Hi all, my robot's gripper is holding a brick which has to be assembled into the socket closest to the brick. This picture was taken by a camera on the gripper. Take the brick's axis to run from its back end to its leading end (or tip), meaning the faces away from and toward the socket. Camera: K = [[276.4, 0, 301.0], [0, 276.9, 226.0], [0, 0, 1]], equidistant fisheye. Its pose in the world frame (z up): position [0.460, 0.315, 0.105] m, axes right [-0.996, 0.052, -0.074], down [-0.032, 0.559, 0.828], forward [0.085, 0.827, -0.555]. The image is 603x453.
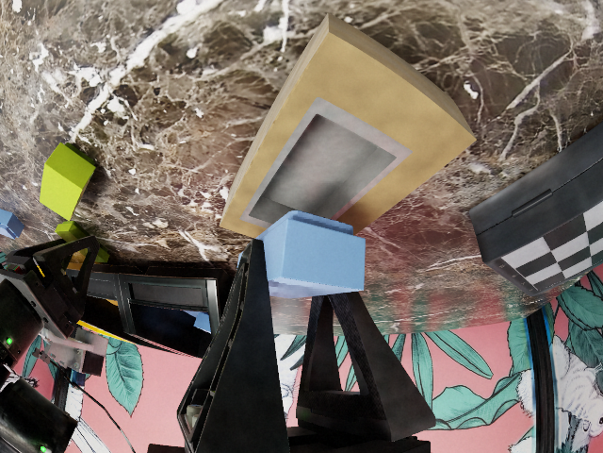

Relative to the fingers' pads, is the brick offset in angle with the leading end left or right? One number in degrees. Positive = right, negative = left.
0

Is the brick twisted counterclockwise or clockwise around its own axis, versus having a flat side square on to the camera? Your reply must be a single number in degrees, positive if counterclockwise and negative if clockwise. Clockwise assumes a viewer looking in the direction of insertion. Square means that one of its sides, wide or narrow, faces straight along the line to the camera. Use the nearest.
-23

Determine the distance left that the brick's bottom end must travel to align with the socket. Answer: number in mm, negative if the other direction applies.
-6.7

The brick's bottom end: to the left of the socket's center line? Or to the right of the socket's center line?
Left

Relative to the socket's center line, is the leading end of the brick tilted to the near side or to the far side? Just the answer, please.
Near side

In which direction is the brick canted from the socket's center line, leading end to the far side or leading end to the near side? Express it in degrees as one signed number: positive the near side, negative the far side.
14

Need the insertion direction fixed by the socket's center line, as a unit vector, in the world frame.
[0.00, 0.00, -1.00]

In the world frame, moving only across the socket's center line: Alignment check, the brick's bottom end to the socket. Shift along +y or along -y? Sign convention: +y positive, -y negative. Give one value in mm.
-16.8

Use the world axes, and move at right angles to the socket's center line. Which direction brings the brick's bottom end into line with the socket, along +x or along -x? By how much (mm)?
-x, 8.5 mm

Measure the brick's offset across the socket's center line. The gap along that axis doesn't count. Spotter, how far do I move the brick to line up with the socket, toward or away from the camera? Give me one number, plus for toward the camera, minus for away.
+17.6 mm

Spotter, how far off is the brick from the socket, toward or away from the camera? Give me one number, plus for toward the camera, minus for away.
-17.6 mm

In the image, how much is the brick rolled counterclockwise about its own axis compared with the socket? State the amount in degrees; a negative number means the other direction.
0

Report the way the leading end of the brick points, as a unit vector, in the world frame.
[-0.03, -0.24, -0.97]

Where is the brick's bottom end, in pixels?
(292, 237)

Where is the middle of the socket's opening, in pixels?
(312, 189)

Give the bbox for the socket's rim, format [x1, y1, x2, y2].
[248, 113, 397, 236]

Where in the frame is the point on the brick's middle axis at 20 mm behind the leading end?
(287, 282)

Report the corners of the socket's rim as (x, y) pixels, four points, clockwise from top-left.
(316, 113), (397, 157), (309, 236), (248, 215)

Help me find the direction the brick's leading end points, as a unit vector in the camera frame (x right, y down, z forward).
[0.09, -0.94, 0.34]

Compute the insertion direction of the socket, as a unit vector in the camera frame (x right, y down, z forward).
[0.07, -0.83, 0.56]

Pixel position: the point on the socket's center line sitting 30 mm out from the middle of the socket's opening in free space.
(308, 253)

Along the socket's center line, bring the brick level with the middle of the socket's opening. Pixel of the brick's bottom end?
(294, 213)

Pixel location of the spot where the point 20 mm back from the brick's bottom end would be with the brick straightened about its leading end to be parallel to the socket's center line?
(287, 279)
